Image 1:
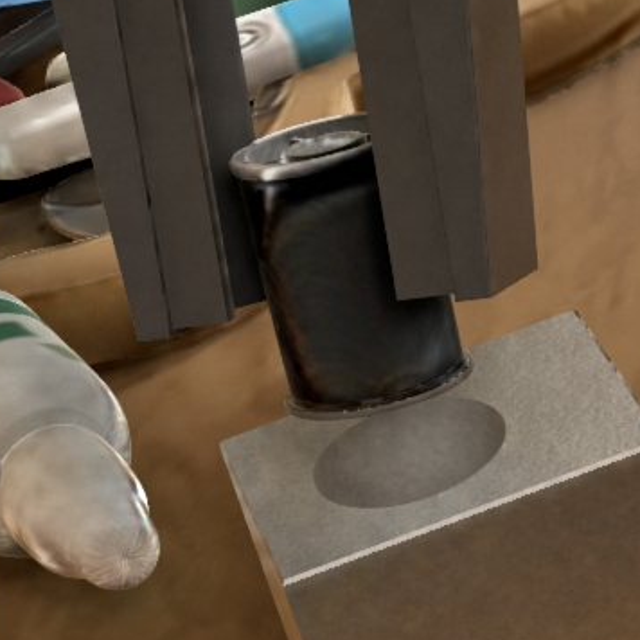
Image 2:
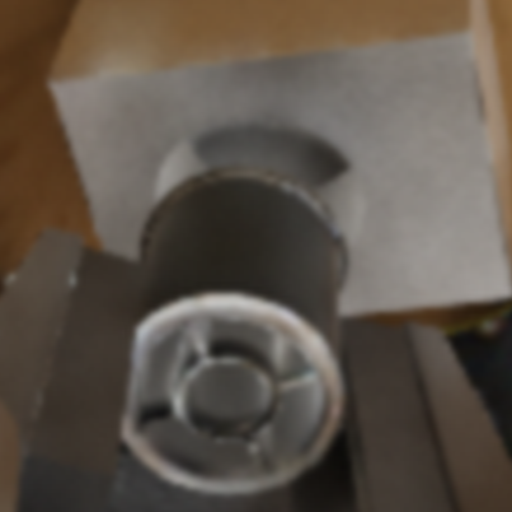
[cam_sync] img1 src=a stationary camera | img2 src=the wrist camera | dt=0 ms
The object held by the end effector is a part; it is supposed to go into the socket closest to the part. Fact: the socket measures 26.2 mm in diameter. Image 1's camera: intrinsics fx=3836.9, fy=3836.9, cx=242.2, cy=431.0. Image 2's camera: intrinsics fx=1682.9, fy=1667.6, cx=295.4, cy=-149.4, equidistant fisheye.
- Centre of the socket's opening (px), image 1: (409, 451)
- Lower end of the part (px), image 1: (380, 385)
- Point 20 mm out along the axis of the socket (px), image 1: (366, 322)
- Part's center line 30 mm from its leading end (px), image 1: (327, 165)
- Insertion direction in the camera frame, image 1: [0.29, 0.84, 0.47]
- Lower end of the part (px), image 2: (243, 258)
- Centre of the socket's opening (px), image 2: (259, 203)
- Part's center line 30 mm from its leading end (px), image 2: (228, 384)
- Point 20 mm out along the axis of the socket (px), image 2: (242, 304)
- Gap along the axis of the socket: 10.8 mm
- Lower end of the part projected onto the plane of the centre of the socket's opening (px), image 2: (253, 206)
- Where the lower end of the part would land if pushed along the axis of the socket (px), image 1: (402, 455)

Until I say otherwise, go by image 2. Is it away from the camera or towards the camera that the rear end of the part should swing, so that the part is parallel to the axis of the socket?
Away

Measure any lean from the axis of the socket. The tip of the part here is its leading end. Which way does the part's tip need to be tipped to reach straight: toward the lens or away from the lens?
Toward the lens, by 12.4°.

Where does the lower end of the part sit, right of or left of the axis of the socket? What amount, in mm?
Left, 0.8 mm

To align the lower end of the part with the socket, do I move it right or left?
Right

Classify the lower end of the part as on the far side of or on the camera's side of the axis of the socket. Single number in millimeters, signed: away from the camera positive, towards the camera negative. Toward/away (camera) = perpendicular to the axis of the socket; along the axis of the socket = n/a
0.6

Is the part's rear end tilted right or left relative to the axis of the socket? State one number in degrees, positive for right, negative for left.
1.5
